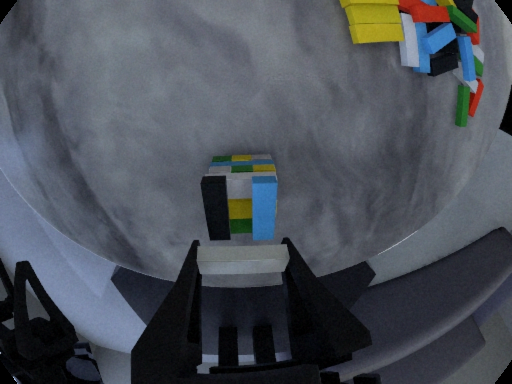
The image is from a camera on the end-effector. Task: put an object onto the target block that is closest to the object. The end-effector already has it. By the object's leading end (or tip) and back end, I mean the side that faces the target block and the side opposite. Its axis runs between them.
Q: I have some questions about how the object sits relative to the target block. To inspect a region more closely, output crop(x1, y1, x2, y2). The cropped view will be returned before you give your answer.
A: crop(170, 150, 310, 290)
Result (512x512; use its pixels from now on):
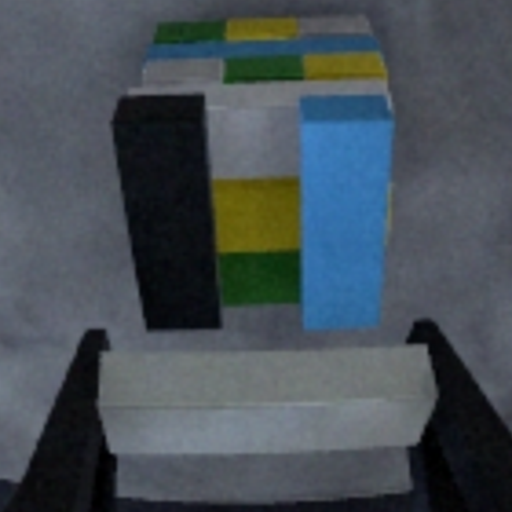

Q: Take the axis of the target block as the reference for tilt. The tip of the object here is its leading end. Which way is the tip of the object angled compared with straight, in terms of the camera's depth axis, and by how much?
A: Toward the camera, 10°

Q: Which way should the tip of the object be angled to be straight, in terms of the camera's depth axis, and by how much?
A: Away from the camera, 10°

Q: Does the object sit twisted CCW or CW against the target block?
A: It sits twisted 4° CW.

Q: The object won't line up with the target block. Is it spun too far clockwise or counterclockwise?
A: It's spun 4° too far clockwise.
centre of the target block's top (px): [257, 222]
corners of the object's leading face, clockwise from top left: [100, 349], [427, 342], [408, 394], [112, 402]
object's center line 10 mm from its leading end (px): [268, 430]
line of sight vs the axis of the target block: 37 degrees
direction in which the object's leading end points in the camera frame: [-0.10, -0.67, 0.74]
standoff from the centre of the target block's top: 42.3 mm
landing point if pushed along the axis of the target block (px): [259, 220]
